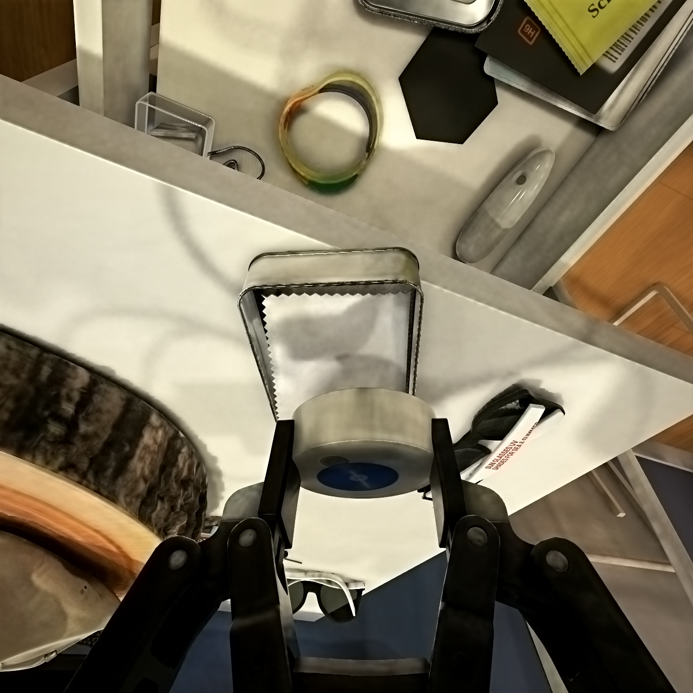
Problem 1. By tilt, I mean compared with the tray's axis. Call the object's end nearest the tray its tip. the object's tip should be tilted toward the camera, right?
no
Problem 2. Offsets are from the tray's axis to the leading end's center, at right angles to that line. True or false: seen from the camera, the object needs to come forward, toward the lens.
False
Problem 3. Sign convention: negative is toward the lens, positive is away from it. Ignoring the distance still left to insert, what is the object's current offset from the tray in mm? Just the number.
-40.0
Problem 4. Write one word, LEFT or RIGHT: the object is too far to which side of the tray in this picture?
RIGHT
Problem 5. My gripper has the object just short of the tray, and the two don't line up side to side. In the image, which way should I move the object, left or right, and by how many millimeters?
Left, 10.5 mm
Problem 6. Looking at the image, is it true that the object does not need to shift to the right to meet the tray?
Yes
